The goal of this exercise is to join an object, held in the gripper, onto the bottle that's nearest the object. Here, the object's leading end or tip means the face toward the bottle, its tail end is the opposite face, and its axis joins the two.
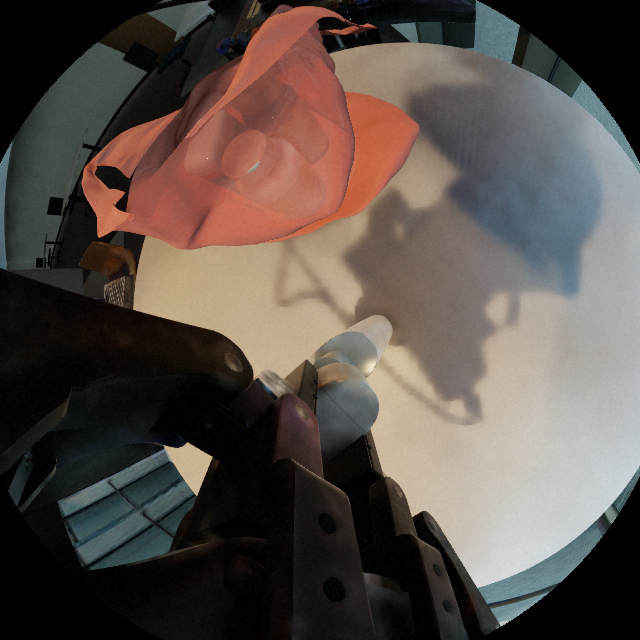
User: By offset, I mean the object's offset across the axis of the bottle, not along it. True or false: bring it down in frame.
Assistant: False

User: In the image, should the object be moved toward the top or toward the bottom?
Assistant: Top

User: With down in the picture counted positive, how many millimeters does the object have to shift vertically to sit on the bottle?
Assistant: -9 mm

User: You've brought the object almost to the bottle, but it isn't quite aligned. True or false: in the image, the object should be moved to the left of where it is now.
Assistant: True

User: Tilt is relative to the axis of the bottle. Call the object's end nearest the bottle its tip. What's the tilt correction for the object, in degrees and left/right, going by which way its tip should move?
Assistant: 23° right
